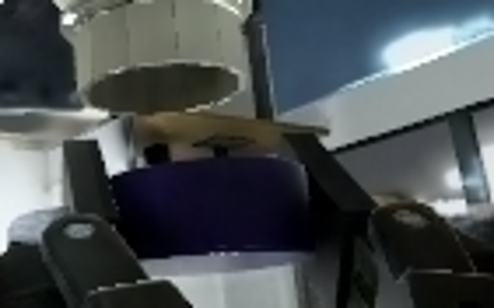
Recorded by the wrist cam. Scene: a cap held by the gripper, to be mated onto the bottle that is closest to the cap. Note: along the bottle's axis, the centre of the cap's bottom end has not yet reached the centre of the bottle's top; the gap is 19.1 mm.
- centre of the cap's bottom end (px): (197, 178)
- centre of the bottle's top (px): (162, 91)
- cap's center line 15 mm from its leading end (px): (205, 255)
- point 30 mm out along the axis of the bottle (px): (176, 236)
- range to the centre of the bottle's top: 16.6 cm
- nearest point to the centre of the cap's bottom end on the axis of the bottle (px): (171, 181)
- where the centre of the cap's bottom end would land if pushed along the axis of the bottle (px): (187, 88)

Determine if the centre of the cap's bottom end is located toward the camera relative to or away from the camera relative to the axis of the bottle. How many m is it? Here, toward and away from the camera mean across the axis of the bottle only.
Hard to tell from this view: somewhere between 0.003 m toward and 0.007 m away. A closer look or another angle would help.

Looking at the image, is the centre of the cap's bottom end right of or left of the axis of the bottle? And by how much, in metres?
right, 0.005 m
